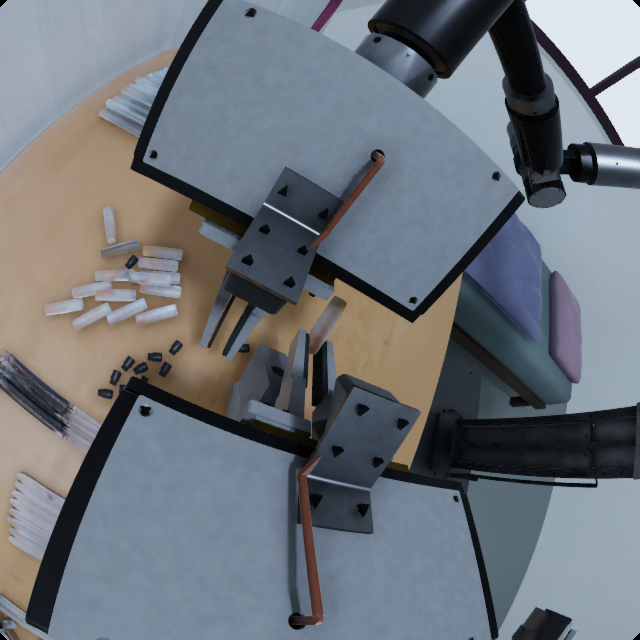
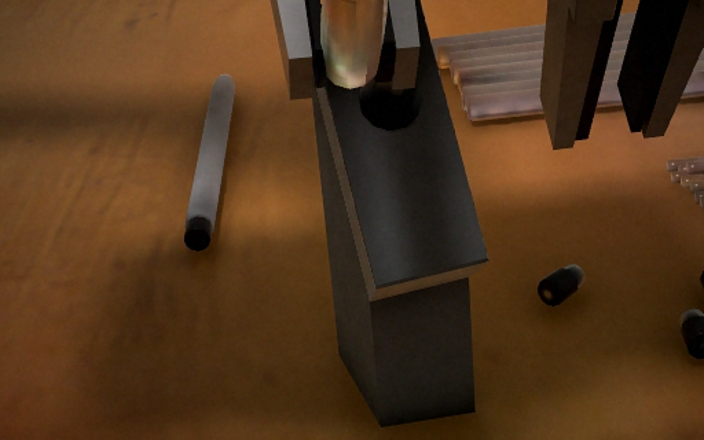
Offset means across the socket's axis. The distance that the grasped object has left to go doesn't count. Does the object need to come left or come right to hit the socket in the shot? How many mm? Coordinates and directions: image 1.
Left, 8.5 mm
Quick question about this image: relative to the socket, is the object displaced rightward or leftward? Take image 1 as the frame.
It's displaced rightward.
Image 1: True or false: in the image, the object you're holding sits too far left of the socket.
False
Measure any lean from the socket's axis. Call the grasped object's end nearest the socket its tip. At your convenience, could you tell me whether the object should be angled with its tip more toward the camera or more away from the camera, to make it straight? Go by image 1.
Toward
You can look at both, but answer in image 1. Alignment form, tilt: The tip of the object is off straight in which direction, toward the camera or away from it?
The tip is off straight by 7.2° away from the camera.
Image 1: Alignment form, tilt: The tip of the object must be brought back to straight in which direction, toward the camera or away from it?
The tip must be brought back 7.2° toward the camera.
